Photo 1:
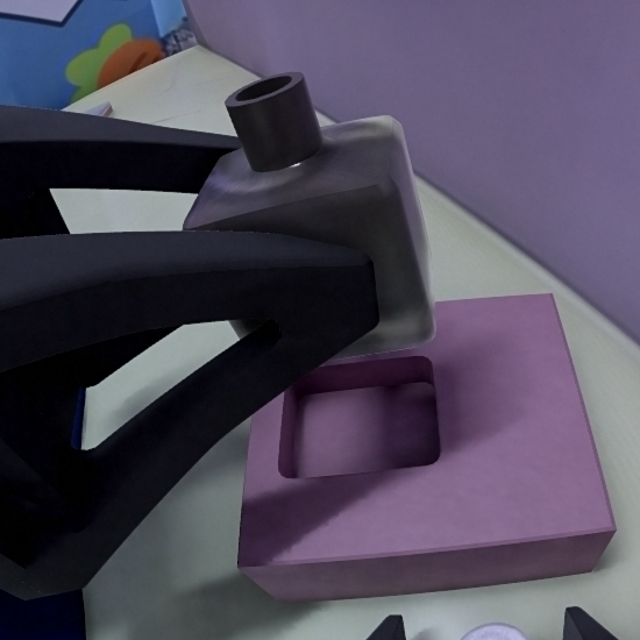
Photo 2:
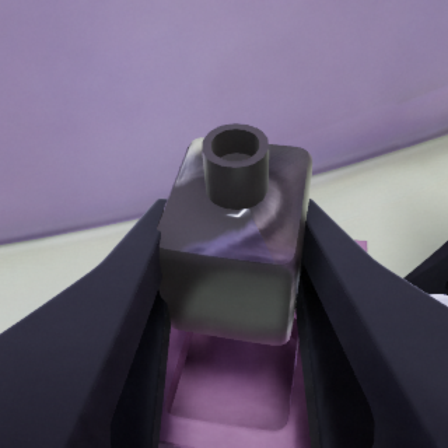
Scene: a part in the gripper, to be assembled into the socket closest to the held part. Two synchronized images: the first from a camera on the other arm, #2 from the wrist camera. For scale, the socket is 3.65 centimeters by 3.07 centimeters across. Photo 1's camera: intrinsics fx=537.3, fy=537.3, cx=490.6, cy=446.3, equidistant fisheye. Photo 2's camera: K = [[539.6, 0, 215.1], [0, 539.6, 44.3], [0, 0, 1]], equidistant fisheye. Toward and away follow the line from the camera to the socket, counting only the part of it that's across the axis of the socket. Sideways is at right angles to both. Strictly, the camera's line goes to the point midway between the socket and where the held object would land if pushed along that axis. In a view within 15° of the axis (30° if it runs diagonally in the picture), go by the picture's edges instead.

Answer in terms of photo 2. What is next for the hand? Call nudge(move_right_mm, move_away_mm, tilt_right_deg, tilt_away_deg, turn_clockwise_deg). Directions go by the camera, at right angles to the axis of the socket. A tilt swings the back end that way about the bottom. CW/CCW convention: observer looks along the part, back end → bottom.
nudge(0.1, -4.1, 0, 4, -1)
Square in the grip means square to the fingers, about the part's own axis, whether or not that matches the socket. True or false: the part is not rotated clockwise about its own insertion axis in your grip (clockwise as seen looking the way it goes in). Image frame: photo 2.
False
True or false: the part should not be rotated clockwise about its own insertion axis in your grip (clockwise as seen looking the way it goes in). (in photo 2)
True
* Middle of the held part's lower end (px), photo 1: (347, 308)
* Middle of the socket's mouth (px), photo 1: (357, 413)
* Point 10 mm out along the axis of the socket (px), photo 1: (348, 386)
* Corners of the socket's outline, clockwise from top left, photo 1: (286, 370), (432, 354), (442, 464), (275, 481)
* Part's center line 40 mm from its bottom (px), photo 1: (279, 108)
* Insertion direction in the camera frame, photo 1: [-0.02, 0.52, 0.86]
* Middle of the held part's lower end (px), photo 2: (240, 281)
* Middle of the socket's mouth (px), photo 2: (236, 364)
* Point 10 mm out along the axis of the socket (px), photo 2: (237, 346)
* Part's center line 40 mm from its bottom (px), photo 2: (243, 153)
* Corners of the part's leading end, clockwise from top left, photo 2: (200, 221), (305, 236), (288, 351), (164, 329)
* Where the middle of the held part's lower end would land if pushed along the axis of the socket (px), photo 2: (237, 352)
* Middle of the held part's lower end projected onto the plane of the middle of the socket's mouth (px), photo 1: (374, 409)
